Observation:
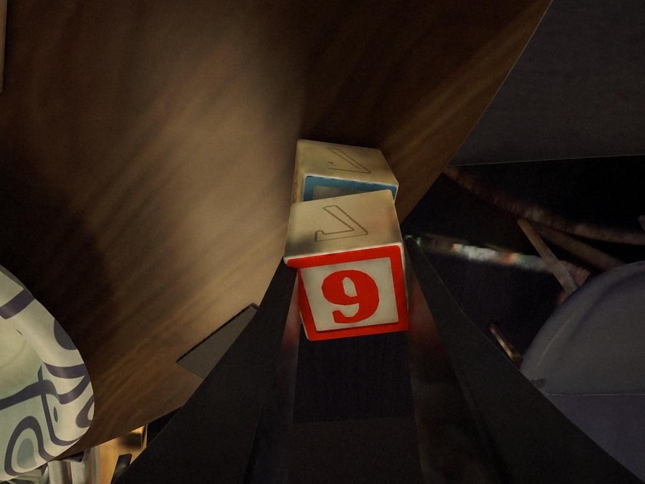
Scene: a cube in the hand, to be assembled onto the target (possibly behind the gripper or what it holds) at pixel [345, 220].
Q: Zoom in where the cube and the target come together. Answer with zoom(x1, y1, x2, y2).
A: zoom(250, 120, 490, 360)
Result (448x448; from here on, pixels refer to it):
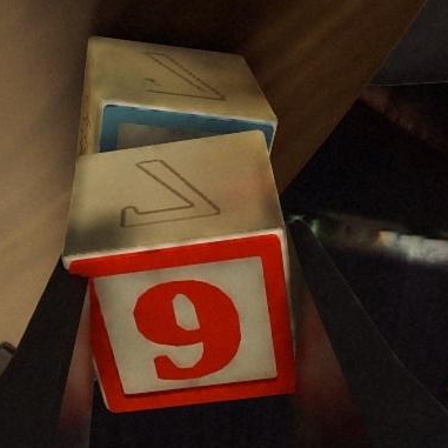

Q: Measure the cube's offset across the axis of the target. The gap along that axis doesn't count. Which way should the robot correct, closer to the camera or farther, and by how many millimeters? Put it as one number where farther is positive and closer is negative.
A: -3 mm

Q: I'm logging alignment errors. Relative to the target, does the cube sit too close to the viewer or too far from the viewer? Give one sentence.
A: It sits too far from the viewer.

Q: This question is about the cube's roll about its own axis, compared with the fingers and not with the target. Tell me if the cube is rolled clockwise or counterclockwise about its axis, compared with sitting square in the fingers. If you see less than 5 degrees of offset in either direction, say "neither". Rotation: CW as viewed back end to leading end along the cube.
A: Counterclockwise

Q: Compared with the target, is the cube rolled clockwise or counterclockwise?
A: Counterclockwise

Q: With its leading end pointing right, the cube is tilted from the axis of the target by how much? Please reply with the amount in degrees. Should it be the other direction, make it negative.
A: +5

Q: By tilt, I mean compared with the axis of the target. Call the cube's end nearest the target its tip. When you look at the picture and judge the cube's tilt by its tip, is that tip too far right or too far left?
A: The tip is too far right.

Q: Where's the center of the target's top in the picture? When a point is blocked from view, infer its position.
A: (178, 187)

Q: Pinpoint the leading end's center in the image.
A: (183, 218)

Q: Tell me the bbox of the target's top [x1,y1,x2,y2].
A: [84, 105, 280, 260]

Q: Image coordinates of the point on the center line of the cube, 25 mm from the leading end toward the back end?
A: (187, 317)

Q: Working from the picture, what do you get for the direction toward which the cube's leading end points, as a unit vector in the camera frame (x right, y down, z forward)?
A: [0.02, -0.57, 0.82]

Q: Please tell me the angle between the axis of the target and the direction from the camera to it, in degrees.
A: 33 degrees

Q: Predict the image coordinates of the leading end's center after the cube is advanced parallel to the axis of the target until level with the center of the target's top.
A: (179, 200)
